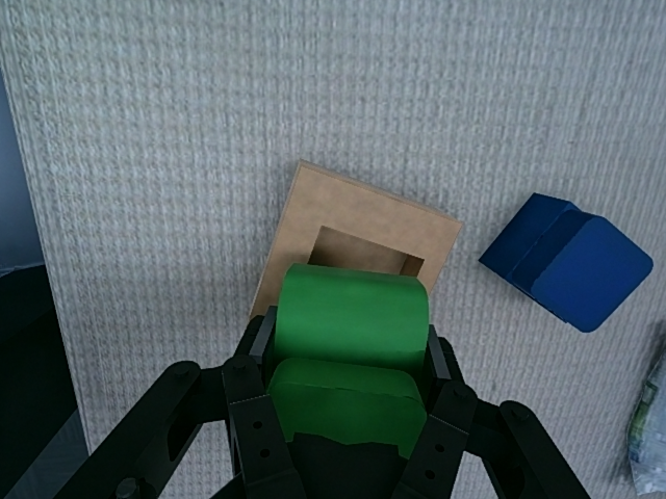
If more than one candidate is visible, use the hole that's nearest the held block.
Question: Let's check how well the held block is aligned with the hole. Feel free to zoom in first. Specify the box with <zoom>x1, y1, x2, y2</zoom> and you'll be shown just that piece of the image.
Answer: <zoom>160, 179, 480, 499</zoom>
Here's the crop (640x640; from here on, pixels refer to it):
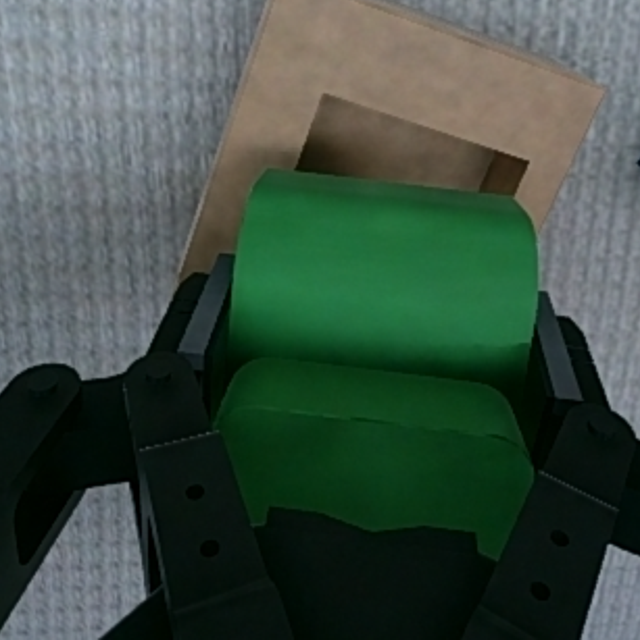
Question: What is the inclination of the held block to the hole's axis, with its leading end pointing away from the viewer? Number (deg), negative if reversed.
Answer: 11
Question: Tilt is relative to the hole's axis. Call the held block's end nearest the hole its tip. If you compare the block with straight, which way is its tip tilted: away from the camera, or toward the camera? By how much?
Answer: Away from the camera, 11 degrees
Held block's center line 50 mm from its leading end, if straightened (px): (408, 431)
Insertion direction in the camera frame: [-0.09, -0.30, 0.95]
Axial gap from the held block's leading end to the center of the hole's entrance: 36.0 mm
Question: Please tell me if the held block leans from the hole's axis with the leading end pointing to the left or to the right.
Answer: Right
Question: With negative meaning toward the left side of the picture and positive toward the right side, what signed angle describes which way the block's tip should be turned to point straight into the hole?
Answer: -4°
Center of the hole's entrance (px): (389, 226)
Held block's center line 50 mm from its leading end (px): (375, 393)
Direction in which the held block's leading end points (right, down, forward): [0.04, -0.14, 0.99]
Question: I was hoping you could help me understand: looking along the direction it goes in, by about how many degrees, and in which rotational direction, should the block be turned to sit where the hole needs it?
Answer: 13° clockwise
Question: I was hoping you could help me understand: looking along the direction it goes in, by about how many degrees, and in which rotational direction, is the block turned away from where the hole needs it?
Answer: 13° counterclockwise
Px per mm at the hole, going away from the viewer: 3.0
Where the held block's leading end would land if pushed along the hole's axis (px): (360, 239)
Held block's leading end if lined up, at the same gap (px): (409, 284)
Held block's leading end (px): (375, 299)
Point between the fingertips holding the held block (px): (377, 306)
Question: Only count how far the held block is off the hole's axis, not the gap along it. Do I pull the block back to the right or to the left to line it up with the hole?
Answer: right
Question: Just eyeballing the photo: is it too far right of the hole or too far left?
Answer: It's too far left.
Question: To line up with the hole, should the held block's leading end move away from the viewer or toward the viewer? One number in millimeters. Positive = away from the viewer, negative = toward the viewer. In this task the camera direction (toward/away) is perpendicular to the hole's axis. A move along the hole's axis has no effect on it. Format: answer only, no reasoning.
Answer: -1.5
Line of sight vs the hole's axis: 26°
